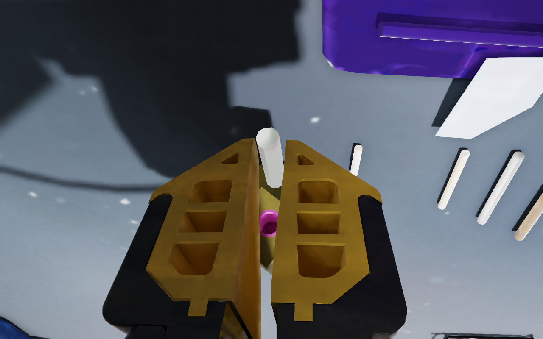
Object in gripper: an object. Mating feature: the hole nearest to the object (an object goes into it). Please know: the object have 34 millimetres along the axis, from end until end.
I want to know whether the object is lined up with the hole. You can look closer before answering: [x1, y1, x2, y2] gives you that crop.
[200, 120, 340, 260]
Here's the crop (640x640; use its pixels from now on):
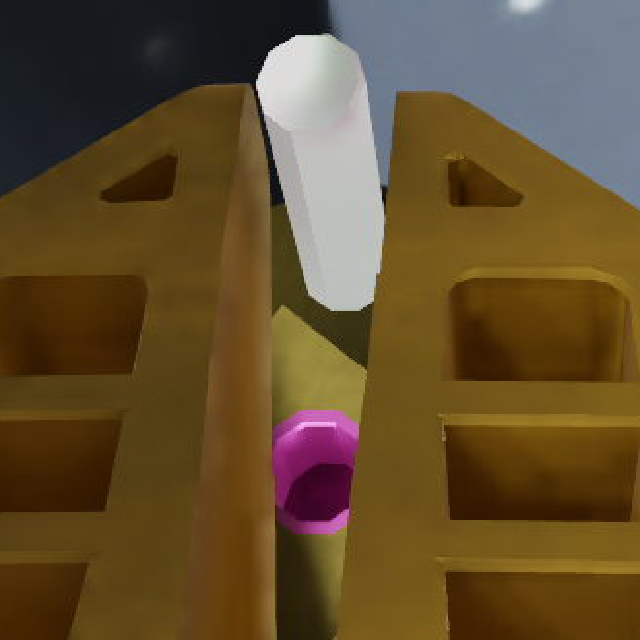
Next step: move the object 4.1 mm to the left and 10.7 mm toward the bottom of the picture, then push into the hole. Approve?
Not yet. Tilt the object's back end 5 degrees toward the bottom of the picture, pivoting on its leading end. Then make that move, and slide it straight in.
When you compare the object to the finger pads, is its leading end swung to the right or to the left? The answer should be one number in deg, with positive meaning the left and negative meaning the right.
0
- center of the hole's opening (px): [316, 471]
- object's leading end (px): [347, 271]
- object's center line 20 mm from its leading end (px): [327, 168]
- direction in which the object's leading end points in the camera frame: [0.08, 0.37, 0.93]
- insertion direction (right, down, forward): [0.06, 0.29, 0.96]
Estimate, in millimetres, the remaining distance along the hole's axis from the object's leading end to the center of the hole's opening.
Can't tell exactly from nearly end-on: about 14 to 34 mm. A side view would help.
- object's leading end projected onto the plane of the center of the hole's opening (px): [361, 352]
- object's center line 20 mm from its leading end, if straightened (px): [333, 192]
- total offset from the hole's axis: 11.4 mm
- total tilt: 5 degrees
